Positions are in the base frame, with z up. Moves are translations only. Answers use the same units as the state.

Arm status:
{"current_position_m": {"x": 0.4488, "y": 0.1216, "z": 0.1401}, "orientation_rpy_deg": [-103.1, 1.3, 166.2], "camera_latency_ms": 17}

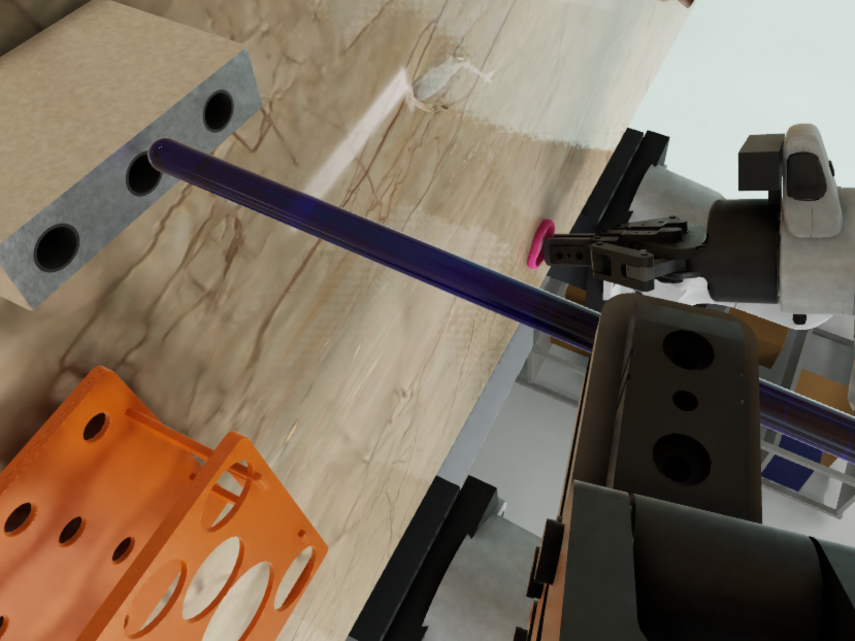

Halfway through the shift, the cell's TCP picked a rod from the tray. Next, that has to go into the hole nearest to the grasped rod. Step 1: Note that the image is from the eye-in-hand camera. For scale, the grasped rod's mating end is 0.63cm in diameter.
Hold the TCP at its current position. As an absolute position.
{"x": 0.4488, "y": 0.1216, "z": 0.1401}
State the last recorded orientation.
[-103.1, 1.3, 166.2]
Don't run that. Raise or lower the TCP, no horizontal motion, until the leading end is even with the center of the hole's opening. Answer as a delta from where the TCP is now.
{"x": 0.0000, "y": 0.0000, "z": -0.0023}
